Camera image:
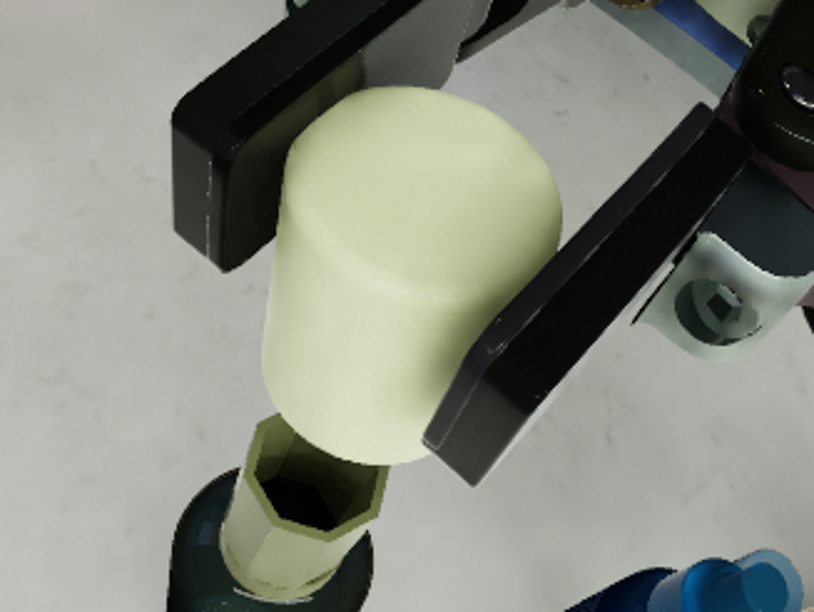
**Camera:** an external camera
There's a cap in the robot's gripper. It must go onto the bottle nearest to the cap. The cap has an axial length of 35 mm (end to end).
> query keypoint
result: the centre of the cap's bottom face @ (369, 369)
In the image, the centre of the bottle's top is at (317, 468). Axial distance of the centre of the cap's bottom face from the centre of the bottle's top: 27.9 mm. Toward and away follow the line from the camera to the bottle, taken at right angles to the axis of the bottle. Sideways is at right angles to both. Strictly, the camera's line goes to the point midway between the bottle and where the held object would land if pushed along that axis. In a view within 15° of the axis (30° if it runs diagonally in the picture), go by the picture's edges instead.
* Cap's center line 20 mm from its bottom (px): (407, 274)
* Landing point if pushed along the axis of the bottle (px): (324, 450)
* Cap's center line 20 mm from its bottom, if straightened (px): (414, 288)
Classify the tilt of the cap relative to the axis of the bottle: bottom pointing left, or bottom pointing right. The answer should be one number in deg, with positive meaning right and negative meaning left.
4
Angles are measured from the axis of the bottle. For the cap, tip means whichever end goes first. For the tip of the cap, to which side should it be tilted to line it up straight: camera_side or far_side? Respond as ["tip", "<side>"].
["tip", "far_side"]
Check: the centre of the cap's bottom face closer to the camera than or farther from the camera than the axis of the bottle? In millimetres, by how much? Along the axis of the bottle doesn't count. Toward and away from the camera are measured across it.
3 mm farther
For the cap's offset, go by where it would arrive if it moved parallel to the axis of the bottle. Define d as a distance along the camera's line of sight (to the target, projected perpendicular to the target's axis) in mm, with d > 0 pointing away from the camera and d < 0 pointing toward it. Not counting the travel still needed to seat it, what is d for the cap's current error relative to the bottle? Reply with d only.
3
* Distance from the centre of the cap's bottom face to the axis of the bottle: 3 mm
